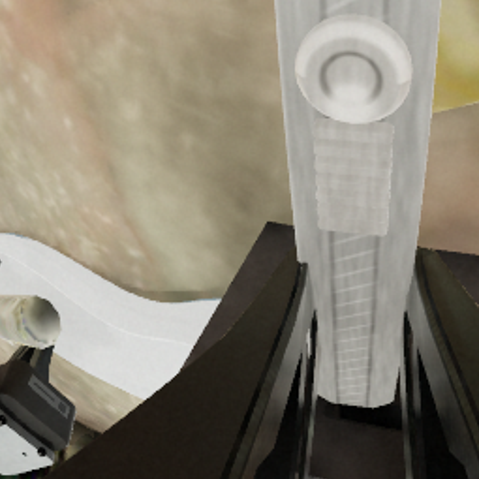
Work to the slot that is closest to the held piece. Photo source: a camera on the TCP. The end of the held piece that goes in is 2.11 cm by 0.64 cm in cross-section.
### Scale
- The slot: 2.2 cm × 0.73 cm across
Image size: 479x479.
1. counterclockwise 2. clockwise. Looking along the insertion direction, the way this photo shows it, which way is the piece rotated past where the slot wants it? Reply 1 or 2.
1
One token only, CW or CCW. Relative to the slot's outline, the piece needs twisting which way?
CW
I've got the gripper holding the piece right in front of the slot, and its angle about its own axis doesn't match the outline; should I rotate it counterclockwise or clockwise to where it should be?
Rotate it 6° clockwise.
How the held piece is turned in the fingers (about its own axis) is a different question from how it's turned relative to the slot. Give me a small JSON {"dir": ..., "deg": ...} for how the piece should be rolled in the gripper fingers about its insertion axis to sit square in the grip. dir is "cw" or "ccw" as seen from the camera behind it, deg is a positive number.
{"dir": "ccw", "deg": 8}
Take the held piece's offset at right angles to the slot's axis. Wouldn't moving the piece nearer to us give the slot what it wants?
Yes
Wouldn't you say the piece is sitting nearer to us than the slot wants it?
No
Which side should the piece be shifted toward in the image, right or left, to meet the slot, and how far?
Right, 6 mm
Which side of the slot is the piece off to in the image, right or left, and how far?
Left, 6 mm
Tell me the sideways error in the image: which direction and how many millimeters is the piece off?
Left, 6 mm
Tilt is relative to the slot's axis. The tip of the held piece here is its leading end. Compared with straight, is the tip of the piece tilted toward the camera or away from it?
The tip is tilted 4° away from the camera.
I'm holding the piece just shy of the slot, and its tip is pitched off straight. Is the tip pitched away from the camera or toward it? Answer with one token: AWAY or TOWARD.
AWAY
